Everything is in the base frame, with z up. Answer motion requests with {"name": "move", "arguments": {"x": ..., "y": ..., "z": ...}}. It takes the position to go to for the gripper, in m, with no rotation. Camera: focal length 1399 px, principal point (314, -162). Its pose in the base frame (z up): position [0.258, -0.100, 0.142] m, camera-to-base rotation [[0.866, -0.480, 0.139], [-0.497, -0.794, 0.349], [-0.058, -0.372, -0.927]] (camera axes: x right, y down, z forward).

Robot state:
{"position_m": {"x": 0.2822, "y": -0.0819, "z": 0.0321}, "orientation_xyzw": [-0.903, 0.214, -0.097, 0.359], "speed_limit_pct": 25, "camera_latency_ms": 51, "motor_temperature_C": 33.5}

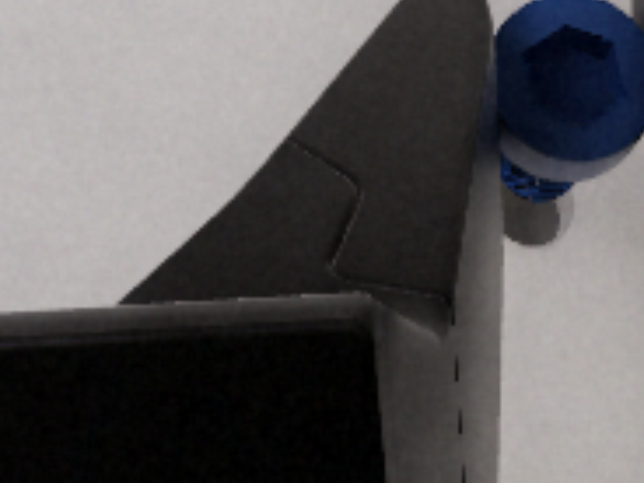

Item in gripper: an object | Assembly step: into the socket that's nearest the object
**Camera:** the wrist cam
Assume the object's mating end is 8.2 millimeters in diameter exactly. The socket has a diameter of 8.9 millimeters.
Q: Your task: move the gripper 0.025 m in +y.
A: {"name": "move", "arguments": {"x": 0.2822, "y": -0.0569, "z": 0.0321}}
